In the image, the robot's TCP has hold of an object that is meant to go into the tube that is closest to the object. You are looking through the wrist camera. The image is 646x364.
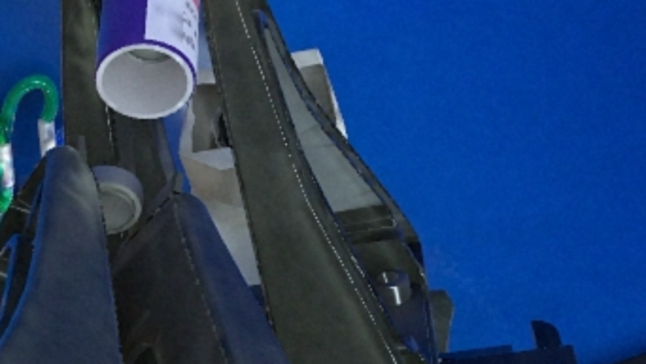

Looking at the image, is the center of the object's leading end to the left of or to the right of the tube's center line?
left
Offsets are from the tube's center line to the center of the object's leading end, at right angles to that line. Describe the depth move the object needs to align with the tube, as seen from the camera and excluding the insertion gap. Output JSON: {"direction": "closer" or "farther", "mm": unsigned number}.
{"direction": "closer", "mm": 3}
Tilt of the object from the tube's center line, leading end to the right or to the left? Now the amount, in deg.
left, 3 degrees
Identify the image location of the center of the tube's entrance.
[144, 81]
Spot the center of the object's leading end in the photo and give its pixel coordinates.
[105, 191]
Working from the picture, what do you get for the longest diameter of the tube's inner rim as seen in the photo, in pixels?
86 px
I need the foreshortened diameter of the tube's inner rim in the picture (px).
66 px
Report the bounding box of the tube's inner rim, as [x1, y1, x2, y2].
[101, 48, 187, 114]
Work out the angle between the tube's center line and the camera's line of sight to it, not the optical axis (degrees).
40 degrees
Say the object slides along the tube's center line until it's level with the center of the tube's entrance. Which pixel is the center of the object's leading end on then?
[112, 98]
